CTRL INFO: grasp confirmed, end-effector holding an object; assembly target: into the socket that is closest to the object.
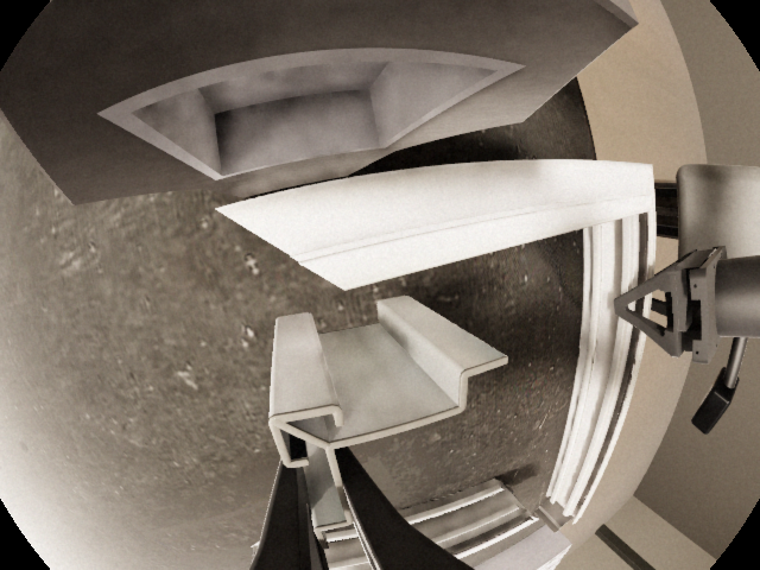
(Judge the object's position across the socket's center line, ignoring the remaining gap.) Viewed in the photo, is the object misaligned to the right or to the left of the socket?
Right
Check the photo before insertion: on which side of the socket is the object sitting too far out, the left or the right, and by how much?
The right, 2.7 mm
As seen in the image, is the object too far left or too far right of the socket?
Too far right
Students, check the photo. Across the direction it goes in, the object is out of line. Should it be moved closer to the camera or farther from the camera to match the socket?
Closer
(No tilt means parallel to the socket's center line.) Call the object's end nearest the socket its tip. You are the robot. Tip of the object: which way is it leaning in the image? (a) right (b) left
a
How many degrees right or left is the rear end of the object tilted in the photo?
5° left.
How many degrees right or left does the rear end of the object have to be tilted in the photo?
5° right.
